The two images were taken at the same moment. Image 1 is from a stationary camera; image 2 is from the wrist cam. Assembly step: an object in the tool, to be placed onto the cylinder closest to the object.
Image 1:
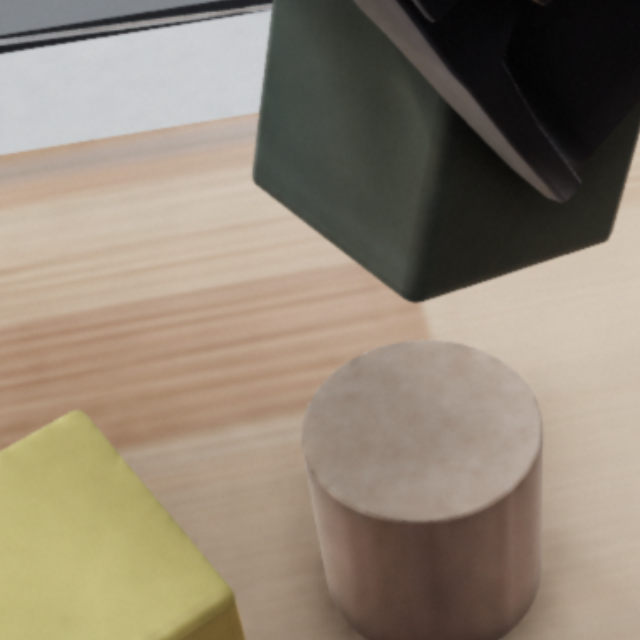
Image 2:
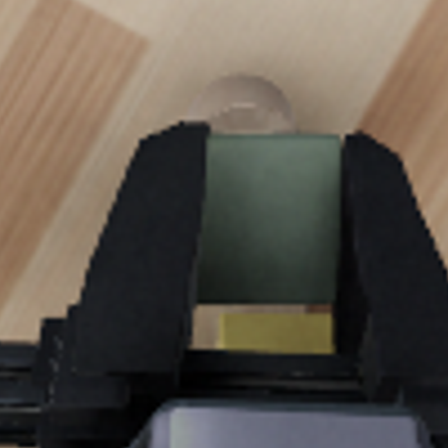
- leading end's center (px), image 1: x=431, y=209
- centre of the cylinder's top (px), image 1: x=421, y=424
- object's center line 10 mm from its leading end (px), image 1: x=448, y=123
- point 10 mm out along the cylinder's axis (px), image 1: x=417, y=366
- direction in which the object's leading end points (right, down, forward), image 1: [-0.16, 0.84, 0.52]
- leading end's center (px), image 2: x=255, y=204
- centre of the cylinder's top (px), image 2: x=245, y=164
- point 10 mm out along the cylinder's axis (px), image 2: x=247, y=180
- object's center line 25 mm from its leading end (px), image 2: x=263, y=219
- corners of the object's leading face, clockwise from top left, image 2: x=190, y=130, x=324, y=132, x=321, y=280, x=184, y=279
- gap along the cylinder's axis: 31.7 mm
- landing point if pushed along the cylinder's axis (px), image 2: x=247, y=151
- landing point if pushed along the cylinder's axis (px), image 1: x=443, y=411
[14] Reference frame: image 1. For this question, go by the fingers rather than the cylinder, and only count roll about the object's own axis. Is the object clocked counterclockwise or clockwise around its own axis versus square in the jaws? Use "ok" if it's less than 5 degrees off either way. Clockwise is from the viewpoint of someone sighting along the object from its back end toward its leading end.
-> ok
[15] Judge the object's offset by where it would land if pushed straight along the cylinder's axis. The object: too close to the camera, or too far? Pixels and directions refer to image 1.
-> Too far
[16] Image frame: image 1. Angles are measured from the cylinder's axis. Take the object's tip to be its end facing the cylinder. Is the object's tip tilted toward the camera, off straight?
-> Yes.
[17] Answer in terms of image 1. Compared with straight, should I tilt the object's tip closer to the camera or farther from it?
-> Farther from the camera.
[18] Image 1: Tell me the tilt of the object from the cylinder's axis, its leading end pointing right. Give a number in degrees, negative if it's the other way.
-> -12
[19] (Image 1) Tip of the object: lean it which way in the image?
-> Right
